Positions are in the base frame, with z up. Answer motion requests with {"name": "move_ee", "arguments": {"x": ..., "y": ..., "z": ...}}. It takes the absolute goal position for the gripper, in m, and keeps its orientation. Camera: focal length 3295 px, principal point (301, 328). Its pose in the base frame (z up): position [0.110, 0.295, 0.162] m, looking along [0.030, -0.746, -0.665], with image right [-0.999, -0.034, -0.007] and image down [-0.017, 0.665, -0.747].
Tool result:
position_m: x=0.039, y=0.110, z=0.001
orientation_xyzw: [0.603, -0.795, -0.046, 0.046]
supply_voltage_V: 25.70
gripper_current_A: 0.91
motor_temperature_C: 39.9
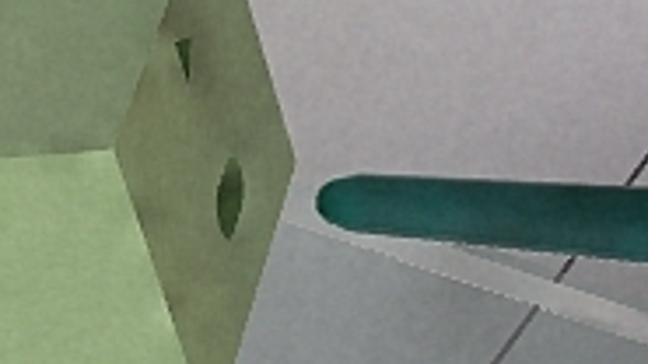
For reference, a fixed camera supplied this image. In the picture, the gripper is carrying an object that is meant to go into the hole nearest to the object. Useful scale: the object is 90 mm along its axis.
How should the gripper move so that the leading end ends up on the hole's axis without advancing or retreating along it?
{"name": "move_ee", "arguments": {"x": 0.040, "y": 0.111, "z": 0.003}}

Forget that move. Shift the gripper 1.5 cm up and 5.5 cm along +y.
{"name": "move_ee", "arguments": {"x": 0.039, "y": 0.165, "z": 0.016}}
